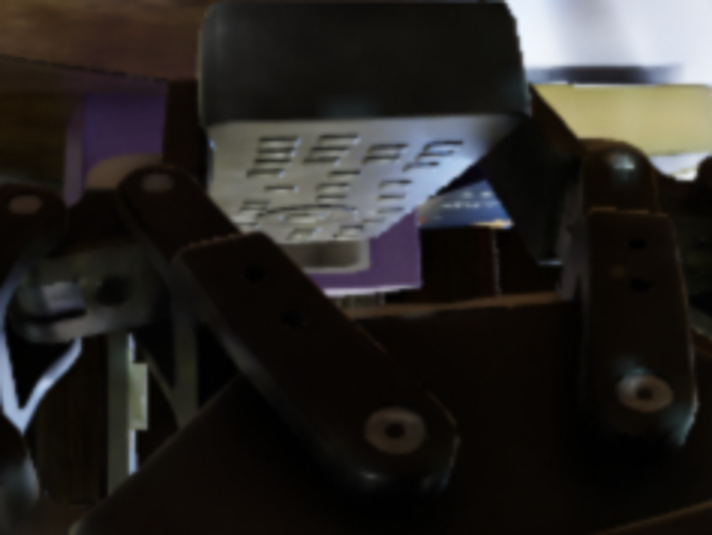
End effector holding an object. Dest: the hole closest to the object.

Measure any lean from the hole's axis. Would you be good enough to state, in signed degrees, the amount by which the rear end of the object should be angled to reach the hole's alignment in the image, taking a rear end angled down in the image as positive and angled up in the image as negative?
+7°
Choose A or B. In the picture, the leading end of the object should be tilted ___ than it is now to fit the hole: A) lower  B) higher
B
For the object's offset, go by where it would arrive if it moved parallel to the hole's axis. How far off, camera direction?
11.1 mm too close to the camera.
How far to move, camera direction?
11.1 mm away from the camera.
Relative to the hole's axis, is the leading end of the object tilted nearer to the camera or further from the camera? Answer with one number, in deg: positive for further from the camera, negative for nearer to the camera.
11
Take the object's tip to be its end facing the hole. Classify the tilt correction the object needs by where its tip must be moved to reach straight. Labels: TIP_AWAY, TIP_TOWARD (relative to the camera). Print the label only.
TIP_TOWARD
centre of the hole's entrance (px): (278, 229)
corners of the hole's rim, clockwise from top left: (193, 187), (356, 190), (359, 267), (193, 268)
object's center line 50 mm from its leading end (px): (304, 173)
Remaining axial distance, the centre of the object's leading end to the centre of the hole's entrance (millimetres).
Can't tell exactly from this far: roughly 21 to 53 mm. A closer look would settle it.
